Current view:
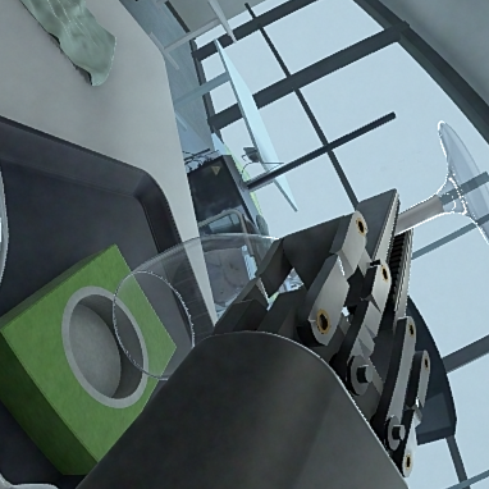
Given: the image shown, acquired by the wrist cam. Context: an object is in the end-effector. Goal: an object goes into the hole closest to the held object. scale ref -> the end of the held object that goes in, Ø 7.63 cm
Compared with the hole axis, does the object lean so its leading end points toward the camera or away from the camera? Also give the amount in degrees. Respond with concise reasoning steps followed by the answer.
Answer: Leading end at [155, 324]
50 mm back along its center line: [220, 300]
If it were straight, that would be at [226, 298]
The difference has a component of 5.1 px toward the camera
At about 0.63 px/mm, that's 5.1 / 0.63 = 8.1 mm
Its back end leans asin(8.1 / 50) = 9° that way, so its leading end points away from the camera
So: Away, 9°

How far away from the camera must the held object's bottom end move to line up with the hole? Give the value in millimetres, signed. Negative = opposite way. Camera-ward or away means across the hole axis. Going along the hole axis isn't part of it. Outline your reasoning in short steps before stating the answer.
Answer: Leading end at [155, 324], hole at [109, 345]
Gap along the axis ≈ 54.7 mm
Pushed straight in, it lands at [93, 345]
Its miss has a component of 15.3 px toward the camera
Scale that way ≈ 0.88 px/mm
Offset = 15.3 / 0.88 = 17.4 mm
So: 17.4

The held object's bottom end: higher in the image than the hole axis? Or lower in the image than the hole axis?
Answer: Higher
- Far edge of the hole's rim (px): [138, 335]
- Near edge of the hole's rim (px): [73, 357]
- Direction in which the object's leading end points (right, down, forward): [-0.81, 0.44, 0.40]
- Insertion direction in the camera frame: [-0.87, 0.42, 0.25]
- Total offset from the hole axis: 17.7 mm
